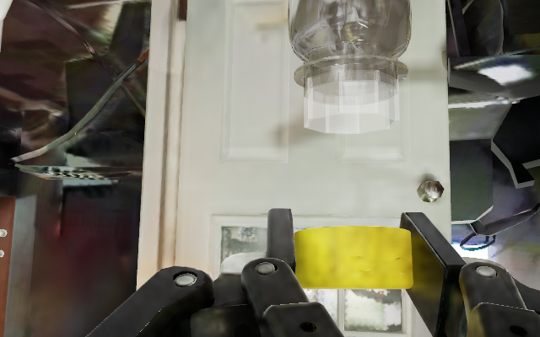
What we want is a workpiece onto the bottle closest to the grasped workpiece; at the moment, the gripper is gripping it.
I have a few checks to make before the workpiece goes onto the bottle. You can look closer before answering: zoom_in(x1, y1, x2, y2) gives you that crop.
zoom_in(200, 70, 460, 330)
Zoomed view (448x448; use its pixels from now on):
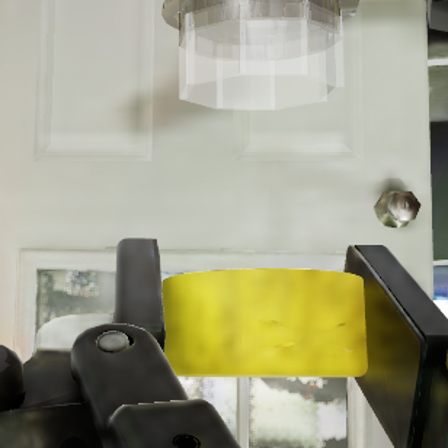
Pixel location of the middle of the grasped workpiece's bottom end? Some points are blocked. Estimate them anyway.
(260, 280)
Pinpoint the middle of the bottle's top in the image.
(259, 93)
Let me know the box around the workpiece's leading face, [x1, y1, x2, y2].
[161, 267, 362, 290]
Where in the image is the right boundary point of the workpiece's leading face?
(363, 279)
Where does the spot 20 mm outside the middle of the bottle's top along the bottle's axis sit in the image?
(260, 206)
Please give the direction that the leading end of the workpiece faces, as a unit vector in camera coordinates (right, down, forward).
[0.00, -0.97, 0.23]
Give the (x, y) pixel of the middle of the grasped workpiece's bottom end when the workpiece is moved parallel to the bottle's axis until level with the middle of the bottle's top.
(259, 95)
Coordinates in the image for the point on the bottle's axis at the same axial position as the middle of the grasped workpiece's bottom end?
(260, 280)
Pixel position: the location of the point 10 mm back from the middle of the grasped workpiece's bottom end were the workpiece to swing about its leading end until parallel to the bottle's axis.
(261, 339)
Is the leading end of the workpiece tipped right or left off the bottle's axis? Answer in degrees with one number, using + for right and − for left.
-2
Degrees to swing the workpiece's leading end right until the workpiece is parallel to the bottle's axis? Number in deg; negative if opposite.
2
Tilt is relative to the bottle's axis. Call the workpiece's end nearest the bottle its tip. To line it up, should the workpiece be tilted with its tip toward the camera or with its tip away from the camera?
Tilt it 5° with its tip toward the camera.
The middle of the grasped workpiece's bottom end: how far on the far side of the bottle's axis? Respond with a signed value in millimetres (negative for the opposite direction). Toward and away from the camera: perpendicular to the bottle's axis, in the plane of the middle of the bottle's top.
2
